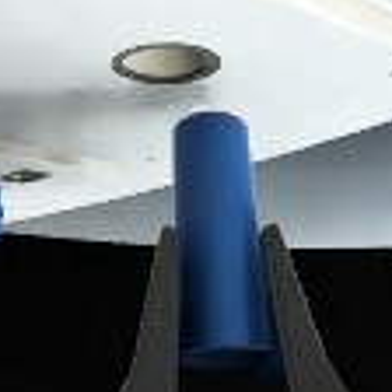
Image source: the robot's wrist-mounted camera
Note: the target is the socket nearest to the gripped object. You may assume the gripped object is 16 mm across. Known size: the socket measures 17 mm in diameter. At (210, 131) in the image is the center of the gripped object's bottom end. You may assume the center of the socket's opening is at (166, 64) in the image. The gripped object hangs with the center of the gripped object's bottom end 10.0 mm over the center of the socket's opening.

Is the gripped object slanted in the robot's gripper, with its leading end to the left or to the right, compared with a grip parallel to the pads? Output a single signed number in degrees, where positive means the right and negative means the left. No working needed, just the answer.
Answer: 0
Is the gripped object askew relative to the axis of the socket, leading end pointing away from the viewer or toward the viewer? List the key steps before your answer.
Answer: If it were straight, the gripped object would be seen about 74° from end-on
It's seen about 56° from end-on
Its back end leans 74 - 56 = 18° toward the viewer, so its leading end points away from the viewer
Answer: Away
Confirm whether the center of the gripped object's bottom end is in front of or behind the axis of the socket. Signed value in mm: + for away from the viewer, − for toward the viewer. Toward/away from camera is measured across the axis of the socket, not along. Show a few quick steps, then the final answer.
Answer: Leading end at (210, 131), socket at (166, 64)
Gap along the axis ≈ 10.0 mm
Pushed straight in, it lands at (208, 87)
Its miss has a component of 23.4 px away from the viewer
Scale that way ≈ 1.7 px/mm
Offset = 23.4 / 1.7 = 13.8 mm
Answer: 13.8
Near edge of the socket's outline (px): (164, 47)
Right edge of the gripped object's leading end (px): (248, 129)
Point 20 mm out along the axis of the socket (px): (168, 163)
